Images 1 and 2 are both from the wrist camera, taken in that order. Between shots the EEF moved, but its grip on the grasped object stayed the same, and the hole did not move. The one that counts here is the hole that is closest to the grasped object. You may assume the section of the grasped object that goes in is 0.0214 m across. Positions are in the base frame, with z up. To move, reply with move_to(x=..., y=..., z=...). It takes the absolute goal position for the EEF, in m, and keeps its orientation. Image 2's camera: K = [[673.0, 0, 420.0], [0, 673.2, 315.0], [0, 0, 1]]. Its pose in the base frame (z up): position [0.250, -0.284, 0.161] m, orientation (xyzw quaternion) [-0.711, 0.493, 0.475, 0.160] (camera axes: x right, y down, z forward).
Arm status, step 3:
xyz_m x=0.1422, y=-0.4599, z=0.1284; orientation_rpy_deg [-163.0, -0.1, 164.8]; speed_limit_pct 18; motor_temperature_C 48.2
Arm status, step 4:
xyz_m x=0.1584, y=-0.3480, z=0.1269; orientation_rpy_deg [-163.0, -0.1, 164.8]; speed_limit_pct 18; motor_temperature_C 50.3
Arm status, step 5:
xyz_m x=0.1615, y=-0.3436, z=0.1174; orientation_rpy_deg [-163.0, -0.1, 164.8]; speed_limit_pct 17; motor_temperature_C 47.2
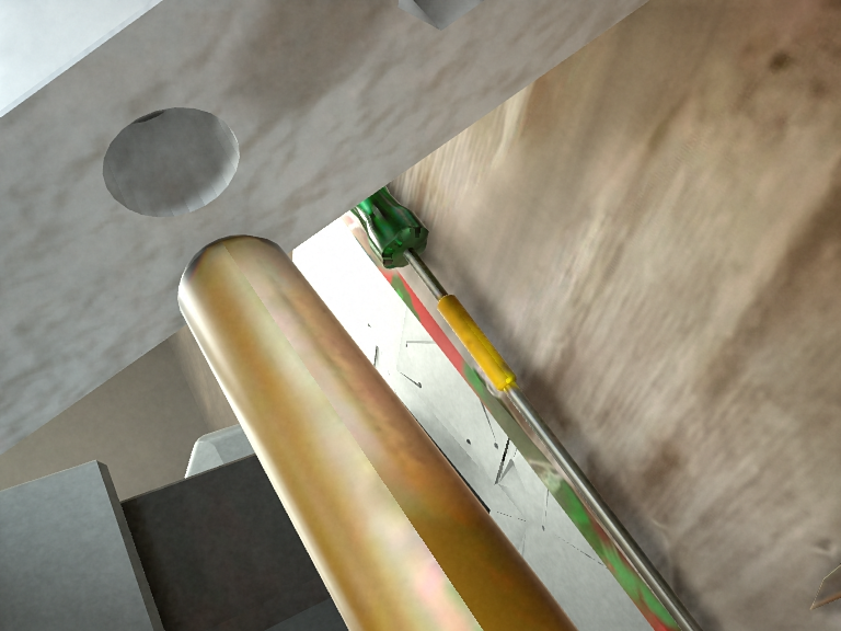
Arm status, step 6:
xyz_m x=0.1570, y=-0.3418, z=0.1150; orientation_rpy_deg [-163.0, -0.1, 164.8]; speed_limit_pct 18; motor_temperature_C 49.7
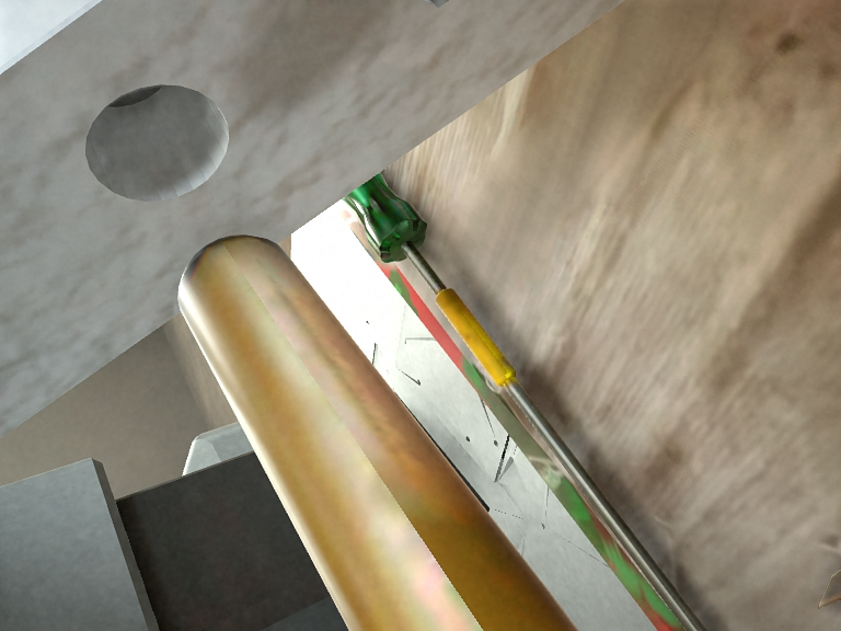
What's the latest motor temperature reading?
49.7 C

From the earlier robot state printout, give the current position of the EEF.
x=0.1570, y=-0.3418, z=0.1150
